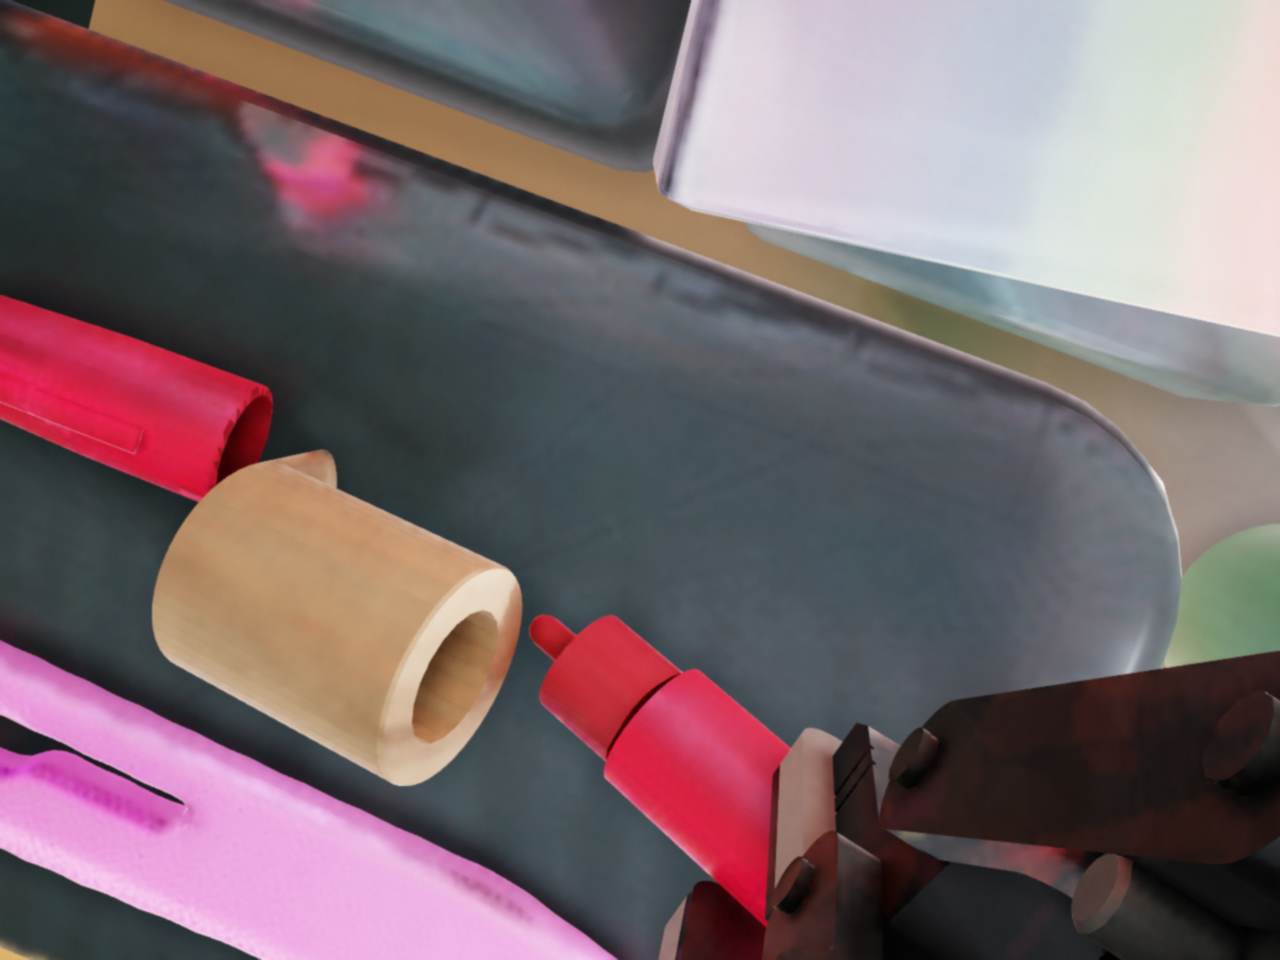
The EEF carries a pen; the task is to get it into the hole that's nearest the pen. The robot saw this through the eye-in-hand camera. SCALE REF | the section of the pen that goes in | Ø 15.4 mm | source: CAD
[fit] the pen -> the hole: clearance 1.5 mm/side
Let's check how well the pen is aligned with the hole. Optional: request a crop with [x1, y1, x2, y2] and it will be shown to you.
[260, 310, 840, 890]
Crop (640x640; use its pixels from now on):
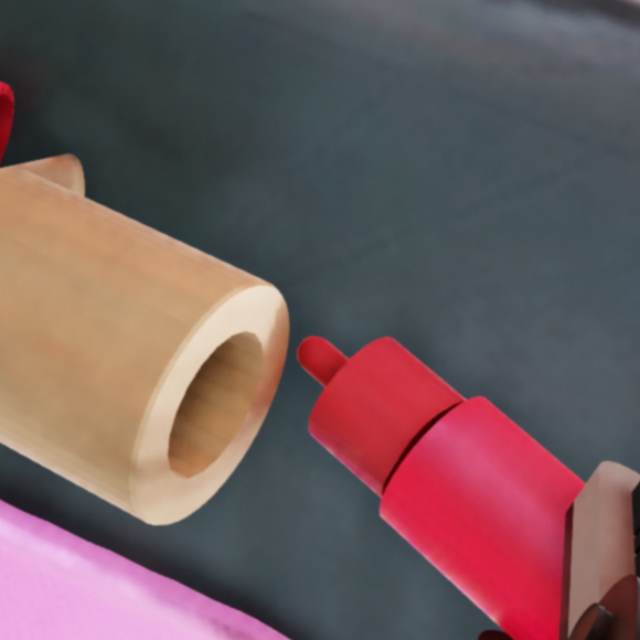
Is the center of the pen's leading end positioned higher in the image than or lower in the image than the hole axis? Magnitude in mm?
higher, 11.0 mm
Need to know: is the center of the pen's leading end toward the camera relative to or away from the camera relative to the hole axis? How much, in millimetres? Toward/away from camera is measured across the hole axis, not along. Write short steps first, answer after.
Leading end at x=302, y=342, hole at x=217, y=405
Gap along the axis ≈ 0.6 mm
Pushed straight in, it lands at x=298, y=341
Its miss has a component of 44.1 px away from the camera
Scale that way ≈ 3.29 px/mm
Offset = 44.1 / 3.29 = 13.4 mm
Final answer: away, 13.4 mm
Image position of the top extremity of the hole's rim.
x=253, y=332
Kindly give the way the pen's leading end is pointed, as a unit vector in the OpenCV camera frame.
[-0.72, -0.57, 0.39]
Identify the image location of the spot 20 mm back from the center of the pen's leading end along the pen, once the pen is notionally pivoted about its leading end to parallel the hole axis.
x=443, y=410
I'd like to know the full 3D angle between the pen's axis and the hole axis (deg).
15 degrees
